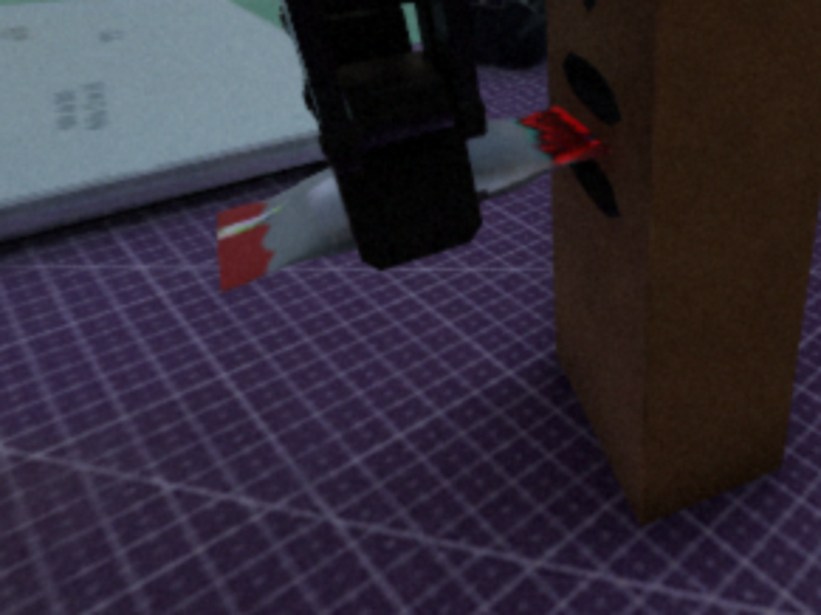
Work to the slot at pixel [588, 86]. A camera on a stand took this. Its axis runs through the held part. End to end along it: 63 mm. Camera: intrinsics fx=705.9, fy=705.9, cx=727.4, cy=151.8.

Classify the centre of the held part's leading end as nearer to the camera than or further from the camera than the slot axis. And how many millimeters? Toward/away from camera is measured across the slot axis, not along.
Further, 2.6 mm
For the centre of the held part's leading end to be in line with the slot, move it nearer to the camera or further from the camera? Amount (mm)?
Nearer, 2.6 mm
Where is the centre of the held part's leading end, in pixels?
(582, 126)
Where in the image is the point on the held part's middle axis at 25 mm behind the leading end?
(456, 170)
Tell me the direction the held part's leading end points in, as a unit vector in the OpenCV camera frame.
[0.83, -0.33, 0.45]
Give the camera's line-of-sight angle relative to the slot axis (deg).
72°
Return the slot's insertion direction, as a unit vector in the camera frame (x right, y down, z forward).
[0.87, -0.14, 0.47]
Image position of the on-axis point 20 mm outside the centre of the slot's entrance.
(482, 96)
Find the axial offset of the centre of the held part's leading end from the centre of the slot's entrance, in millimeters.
1.3 mm
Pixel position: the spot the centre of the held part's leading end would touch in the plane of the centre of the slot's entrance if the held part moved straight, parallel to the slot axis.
(589, 125)
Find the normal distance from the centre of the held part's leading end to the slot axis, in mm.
8.2 mm
